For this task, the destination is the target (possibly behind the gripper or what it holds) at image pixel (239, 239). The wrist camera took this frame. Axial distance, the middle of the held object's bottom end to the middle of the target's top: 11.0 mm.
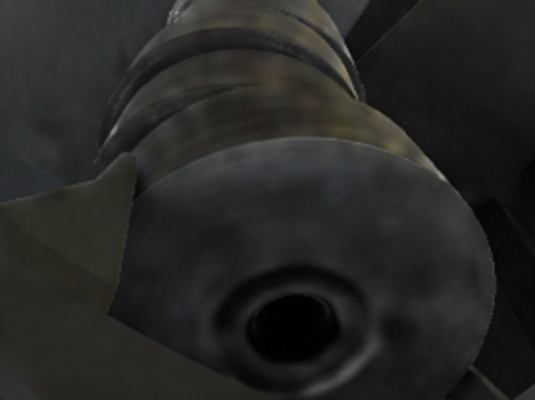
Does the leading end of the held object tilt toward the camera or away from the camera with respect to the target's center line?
away

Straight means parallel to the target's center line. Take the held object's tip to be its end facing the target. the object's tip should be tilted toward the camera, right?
yes

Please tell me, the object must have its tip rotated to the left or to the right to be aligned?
To the right.

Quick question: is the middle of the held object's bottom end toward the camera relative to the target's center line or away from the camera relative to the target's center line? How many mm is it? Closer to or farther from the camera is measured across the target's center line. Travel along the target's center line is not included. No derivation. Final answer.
toward, 4.2 mm

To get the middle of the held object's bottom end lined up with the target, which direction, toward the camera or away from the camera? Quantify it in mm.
away, 4.2 mm
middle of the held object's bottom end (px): (274, 248)
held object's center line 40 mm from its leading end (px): (294, 333)
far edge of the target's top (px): (237, 358)
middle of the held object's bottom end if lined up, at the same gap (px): (237, 259)
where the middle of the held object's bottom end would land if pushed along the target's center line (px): (274, 228)
